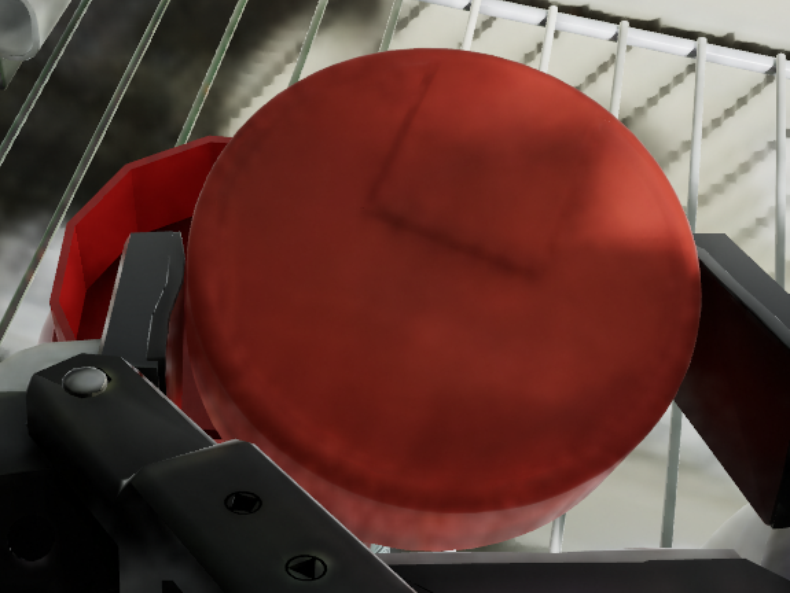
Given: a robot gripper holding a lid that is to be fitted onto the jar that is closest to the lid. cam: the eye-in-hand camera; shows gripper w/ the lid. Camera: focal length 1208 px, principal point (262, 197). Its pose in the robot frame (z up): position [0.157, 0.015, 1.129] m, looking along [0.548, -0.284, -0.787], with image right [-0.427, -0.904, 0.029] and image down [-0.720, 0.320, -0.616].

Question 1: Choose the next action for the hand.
Tilt the lid's tail end 11 degrees further from the camera, pivoting on its leading end. Shift the lid 26.7 mm to the left and 11.8 mm further from the camera. Then slide it straight on.
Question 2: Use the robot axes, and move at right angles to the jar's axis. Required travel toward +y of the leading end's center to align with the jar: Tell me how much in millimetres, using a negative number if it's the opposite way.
15.9
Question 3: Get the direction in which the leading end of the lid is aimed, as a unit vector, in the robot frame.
[0.17, -0.09, -0.98]
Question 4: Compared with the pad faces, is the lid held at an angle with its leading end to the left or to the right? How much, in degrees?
1 degree right
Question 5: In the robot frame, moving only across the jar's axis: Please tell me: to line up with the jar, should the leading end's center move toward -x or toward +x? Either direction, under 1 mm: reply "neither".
+x
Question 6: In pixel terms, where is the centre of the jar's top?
(239, 273)
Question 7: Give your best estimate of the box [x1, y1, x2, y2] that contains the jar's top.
[54, 134, 423, 441]
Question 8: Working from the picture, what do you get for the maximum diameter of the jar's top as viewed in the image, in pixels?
372
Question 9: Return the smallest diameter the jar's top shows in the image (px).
306
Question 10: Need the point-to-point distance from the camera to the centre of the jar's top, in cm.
18.6 cm
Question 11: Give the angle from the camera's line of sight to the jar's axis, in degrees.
34
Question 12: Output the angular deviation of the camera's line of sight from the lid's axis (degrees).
23
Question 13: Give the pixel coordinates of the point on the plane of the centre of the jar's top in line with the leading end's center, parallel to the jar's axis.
(408, 363)
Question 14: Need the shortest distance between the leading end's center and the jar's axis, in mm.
29.2
